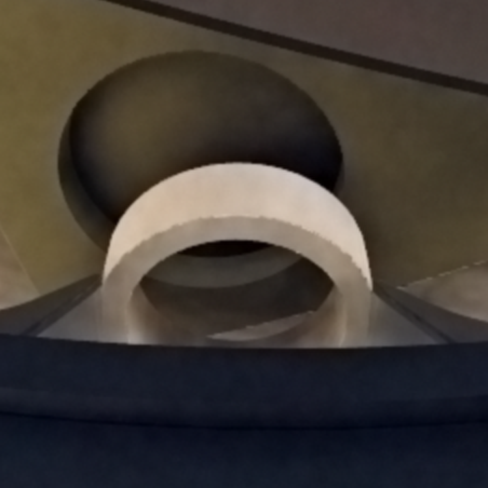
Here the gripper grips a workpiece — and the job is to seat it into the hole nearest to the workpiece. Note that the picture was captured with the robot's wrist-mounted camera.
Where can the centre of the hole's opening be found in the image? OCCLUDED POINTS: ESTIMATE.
(199, 177)
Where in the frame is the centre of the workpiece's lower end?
(236, 267)
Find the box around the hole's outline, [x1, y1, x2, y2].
[58, 50, 344, 287]
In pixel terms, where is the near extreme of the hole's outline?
(215, 51)
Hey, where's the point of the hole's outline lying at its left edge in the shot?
(57, 155)
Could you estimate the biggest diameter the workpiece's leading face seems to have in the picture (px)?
257
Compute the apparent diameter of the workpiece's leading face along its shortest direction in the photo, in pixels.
196
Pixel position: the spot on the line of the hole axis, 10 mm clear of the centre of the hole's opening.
(192, 211)
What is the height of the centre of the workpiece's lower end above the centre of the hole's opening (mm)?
5
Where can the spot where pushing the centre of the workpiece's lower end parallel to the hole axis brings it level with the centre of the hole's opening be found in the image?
(239, 248)
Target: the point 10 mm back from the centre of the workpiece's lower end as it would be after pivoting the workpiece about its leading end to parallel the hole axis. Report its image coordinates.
(232, 304)
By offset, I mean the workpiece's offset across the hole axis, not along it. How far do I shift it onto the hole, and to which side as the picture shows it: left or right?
8 mm to the left
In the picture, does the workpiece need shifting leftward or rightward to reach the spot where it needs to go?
It needs shifting leftward.
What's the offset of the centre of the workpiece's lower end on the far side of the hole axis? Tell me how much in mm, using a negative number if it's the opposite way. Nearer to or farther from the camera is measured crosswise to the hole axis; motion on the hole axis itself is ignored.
+13
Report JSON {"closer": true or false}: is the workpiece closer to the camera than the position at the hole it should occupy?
{"closer": false}
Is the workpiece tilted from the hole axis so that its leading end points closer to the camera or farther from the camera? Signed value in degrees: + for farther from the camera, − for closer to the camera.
+1
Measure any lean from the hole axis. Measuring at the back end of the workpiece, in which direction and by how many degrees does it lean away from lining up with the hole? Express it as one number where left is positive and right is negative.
-3°
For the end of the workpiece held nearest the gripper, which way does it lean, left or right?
right
